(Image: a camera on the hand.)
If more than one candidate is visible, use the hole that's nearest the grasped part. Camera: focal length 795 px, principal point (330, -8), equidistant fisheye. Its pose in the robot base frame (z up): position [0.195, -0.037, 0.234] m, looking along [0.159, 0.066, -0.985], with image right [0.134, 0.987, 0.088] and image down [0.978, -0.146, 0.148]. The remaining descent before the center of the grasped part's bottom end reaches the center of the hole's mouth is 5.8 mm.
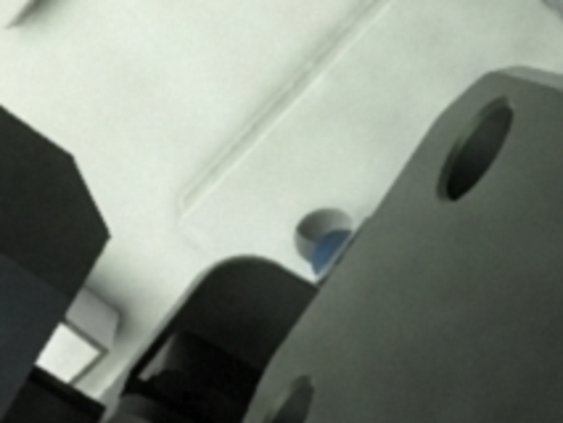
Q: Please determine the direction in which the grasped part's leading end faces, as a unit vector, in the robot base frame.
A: [0.30, -0.23, -0.92]
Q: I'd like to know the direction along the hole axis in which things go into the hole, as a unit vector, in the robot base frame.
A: [0.00, 0.00, -1.00]
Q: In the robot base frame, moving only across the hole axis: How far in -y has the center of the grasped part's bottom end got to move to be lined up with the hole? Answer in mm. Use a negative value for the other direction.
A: 2.7
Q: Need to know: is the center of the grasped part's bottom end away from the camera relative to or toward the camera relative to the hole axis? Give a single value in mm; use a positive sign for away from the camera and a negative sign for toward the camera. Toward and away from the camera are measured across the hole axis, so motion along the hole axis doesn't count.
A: 4.0
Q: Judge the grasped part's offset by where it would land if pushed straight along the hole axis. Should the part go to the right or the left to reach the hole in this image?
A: The left
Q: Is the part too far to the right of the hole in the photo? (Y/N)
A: Y
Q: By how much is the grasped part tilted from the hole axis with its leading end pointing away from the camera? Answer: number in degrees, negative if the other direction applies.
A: 17.6
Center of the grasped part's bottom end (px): (342, 260)
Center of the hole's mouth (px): (327, 238)
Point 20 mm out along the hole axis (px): (334, 275)
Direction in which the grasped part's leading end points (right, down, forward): [-0.27, 0.19, 0.94]
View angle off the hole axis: 26.7 deg
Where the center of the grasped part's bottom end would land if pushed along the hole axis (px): (339, 249)
